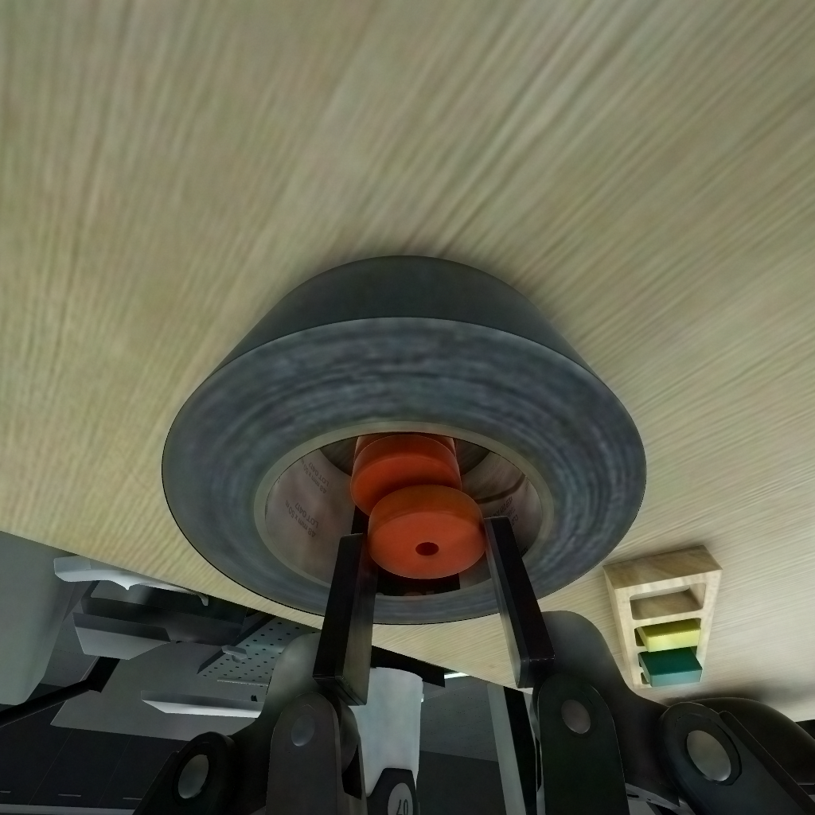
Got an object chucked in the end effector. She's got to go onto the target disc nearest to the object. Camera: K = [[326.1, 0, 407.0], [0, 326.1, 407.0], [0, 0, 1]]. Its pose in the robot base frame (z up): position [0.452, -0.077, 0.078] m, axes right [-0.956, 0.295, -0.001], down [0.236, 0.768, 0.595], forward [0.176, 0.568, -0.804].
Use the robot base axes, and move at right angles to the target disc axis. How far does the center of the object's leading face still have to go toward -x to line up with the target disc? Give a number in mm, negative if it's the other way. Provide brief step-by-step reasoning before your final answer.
Move to the right ≈ -6.2 mm, along [-0.96, 0.27, 0.00]
Move further from the camera ≈ -7.4 mm, along [0.27, 0.96, 0.00]
x: -6.2 × -0.96 + -7.4 × 0.27 = 4.0 mm
Answer: -4.0
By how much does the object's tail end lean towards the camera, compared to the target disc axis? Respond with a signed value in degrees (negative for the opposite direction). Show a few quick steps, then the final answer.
Leading end at (425, 520)
10 mm back along its center line: (427, 548)
If it were straight, that would be at (426, 548)
The difference has a component of 0.6 px nearer to the camera
At about 1.78 px/mm, that's 0.6 / 1.78 = 0.3 mm
Its tail end leans asin(0.3 / 10) = 2° that way, so its leading end points further from the camera
Answer: 2
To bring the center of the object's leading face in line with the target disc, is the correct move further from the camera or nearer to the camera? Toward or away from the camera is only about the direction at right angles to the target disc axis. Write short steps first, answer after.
Leading end at (425, 520), target disc at (406, 495)
Gap along the axis ≈ 4.6 mm
Pushed straight on, it lands at (424, 508)
Its miss has a component of 13.9 px further from the camera
Scale that way ≈ 1.87 px/mm
Offset = 13.9 / 1.87 = 7.4 mm
Answer: Nearer
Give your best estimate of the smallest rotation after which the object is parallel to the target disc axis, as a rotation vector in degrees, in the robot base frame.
[-2, 1, 0]
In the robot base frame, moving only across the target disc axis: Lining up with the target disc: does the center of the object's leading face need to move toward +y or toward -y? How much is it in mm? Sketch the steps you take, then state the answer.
Move to the right ≈ -6.2 mm, along [-0.96, 0.27, 0.00]
Move further from the camera ≈ -7.4 mm, along [0.27, 0.96, 0.00]
y: -6.2 × 0.27 + -7.4 × 0.96 = -8.8 mm
Answer: 8.8 mm -y
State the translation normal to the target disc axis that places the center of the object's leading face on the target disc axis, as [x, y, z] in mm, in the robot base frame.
[4.0, -8.8, 0.0]
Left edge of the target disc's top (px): (350, 496)
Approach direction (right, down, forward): [0.00, -0.59, 0.80]
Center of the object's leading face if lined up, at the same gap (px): (406, 506)
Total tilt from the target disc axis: 2 degrees
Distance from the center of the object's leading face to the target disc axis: 9.7 mm
